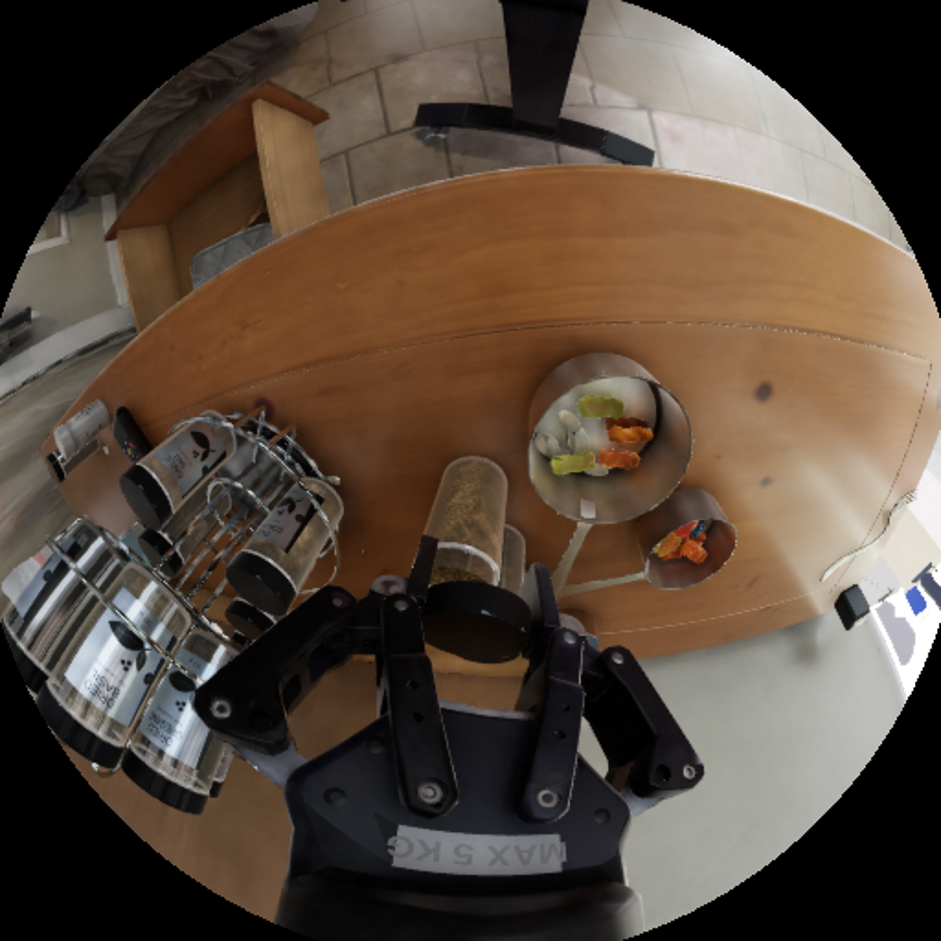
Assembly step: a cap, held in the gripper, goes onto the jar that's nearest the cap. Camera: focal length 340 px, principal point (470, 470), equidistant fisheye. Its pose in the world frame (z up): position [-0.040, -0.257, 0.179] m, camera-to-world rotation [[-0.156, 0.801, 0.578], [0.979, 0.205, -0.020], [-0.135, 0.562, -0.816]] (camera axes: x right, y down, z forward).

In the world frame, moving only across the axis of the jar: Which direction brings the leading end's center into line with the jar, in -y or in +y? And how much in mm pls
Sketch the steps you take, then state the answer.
Move right ≈ -11.2 mm, along [-0.04, 1.00, 0.00]
Move away from the camera ≈ 16.4 mm, along [1.00, 0.04, 0.00]
y: -11.2 × 1.0 + 16.4 × 0.04 = -10.5 mm
Answer: -y, 10.5 mm
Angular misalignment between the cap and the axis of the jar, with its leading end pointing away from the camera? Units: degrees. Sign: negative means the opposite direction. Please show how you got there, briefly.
If it were straight, the cap would be seen about 58° from end-on
It's seen about 62° from end-on
Its rear end leans 62 - 58 = 4° away from the camera, so its leading end points toward the camera
Answer: -4
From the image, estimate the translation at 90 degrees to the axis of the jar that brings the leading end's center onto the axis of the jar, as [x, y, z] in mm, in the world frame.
[16.9, -10.4, 0.0]
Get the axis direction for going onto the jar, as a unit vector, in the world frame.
[0.00, 0.00, -1.00]
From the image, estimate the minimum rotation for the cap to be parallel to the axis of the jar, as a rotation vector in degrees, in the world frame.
[0, -4, 0]
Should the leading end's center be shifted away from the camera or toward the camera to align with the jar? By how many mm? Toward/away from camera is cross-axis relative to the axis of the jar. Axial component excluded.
Away, 16.4 mm
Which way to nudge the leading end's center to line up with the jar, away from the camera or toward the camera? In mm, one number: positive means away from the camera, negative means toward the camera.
16.4
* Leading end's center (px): (474, 610)
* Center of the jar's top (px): (455, 575)
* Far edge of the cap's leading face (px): (469, 632)
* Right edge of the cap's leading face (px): (529, 619)
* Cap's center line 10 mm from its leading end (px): (471, 633)
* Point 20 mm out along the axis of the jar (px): (448, 609)
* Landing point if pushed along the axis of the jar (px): (482, 558)
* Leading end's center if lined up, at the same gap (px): (444, 625)
